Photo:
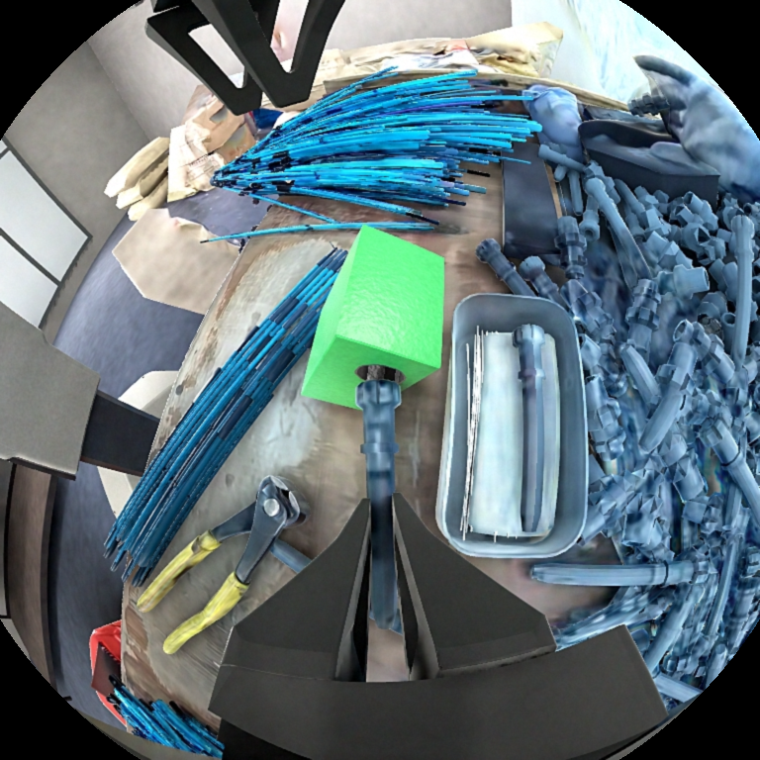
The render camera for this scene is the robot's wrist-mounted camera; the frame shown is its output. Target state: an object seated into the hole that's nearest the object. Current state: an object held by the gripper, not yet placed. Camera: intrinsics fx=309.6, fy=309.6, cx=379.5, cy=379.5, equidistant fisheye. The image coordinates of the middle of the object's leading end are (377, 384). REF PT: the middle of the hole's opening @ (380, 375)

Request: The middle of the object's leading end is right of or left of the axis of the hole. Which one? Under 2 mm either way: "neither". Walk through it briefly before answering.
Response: Leading end at (377, 384), hole at (380, 375)
Gap along the axis ≈ 2.2 mm
Pushed straight in, it lands at (378, 379)
Its miss has a component of 1.1 px left
Scale that way ≈ 2.53 px/mm
Offset = 1.1 / 2.53 = 0.4 mm
Answer: neither

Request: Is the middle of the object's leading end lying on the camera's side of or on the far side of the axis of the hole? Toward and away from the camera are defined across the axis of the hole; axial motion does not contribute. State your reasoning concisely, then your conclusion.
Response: Leading end at (377, 384), hole at (380, 375)
Gap along the axis ≈ 2.2 mm
Pushed straight in, it lands at (378, 379)
Its miss has a component of 3.8 px away from the camera
Scale that way ≈ 0.95 px/mm
Offset = 3.8 / 0.95 = 4.0 mm
Answer: far side

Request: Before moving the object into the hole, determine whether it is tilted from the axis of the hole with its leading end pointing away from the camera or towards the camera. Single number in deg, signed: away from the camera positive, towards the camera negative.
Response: -5

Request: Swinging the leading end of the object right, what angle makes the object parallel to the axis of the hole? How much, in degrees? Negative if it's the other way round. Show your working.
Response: Leading end at (377, 384)
50 mm back along its center line: (381, 511)
If it were straight, that would be at (359, 511)
The difference has a component of 22.2 px right
At about 2.7 px/mm, that's 22.2 / 2.7 = 8.2 mm
Its tail end leans asin(8.2 / 50) = 9° that way, so its leading end points left
Answer: 9
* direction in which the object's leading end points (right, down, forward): [-0.03, -0.96, 0.28]
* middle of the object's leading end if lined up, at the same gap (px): (379, 380)
